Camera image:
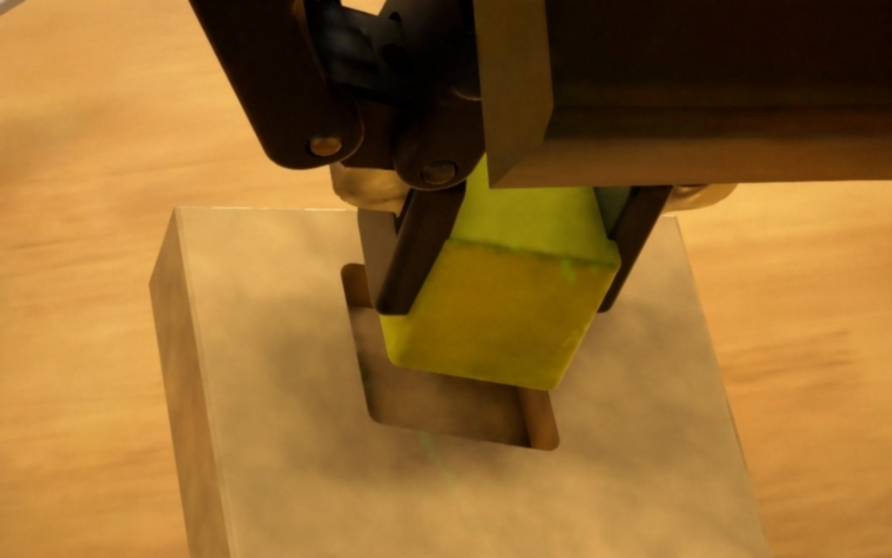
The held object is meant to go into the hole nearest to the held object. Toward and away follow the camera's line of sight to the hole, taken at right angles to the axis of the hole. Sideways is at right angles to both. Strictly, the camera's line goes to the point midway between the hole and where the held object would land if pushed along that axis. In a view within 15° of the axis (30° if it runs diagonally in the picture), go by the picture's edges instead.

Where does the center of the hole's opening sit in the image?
(449, 355)
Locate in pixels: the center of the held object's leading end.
(458, 309)
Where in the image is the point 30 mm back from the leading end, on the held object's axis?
(508, 196)
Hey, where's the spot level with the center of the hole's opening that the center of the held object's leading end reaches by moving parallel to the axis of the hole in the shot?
(443, 338)
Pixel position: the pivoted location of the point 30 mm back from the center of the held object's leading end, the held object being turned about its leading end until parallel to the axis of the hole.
(511, 198)
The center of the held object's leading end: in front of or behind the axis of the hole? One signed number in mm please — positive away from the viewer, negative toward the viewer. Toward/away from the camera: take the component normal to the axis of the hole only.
2.8
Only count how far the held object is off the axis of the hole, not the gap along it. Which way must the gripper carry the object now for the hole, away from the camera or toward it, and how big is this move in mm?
Toward the camera, 2.8 mm.
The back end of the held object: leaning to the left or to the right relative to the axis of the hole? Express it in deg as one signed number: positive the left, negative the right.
1
